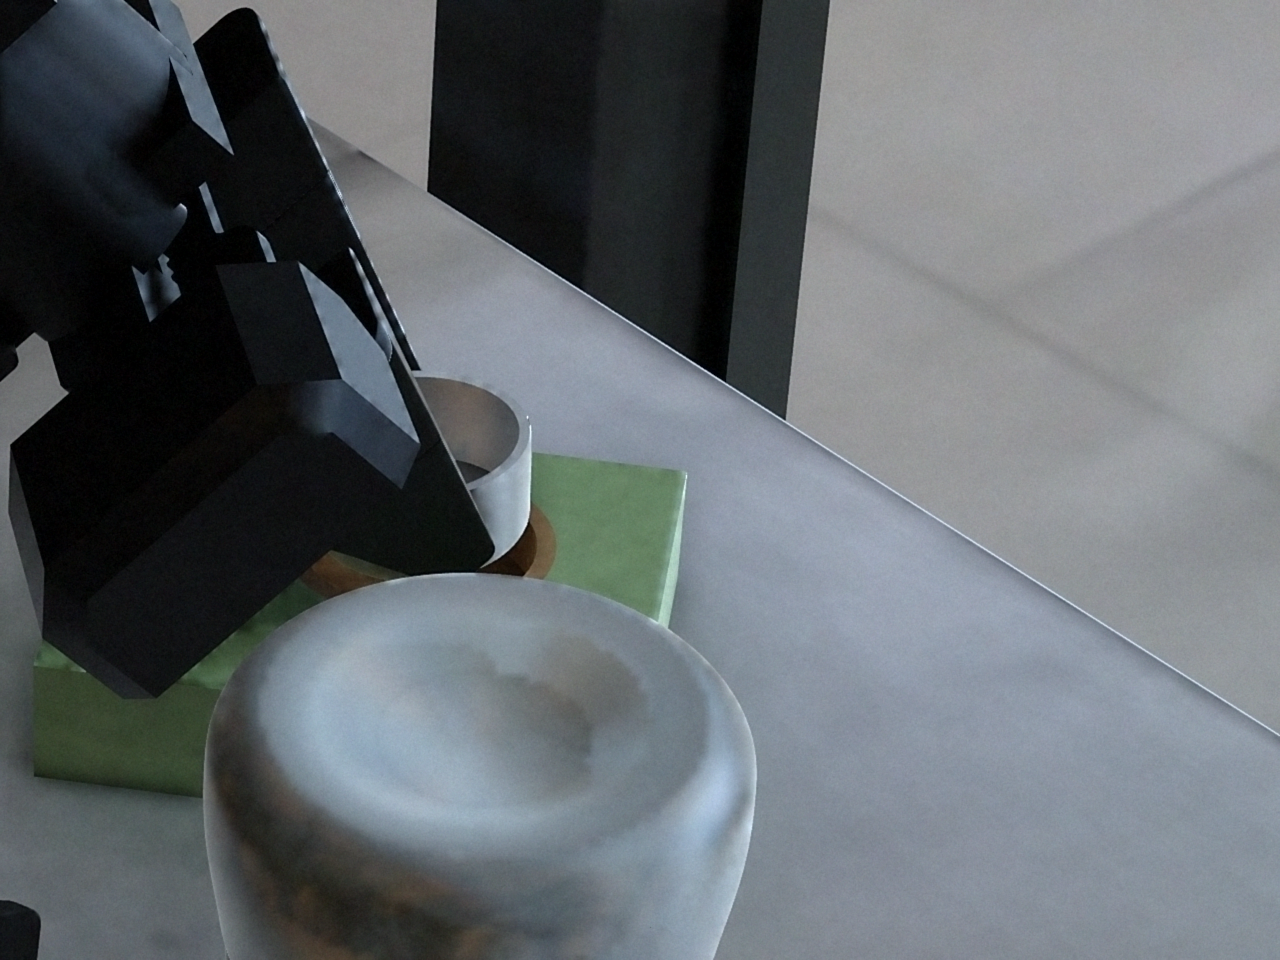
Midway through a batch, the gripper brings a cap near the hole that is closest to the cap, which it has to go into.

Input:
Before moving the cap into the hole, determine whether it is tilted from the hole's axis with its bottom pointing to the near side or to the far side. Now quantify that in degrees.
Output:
far side, 2°

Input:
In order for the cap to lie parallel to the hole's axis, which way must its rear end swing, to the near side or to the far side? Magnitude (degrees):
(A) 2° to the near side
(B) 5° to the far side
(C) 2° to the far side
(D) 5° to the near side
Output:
C

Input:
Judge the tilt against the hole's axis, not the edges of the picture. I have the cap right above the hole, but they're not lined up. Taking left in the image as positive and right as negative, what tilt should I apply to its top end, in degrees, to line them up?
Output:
-5°

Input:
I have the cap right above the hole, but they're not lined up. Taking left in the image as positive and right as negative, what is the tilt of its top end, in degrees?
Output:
5°
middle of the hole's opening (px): (418,539)
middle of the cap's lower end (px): (420,521)
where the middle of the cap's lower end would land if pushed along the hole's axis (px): (419,540)
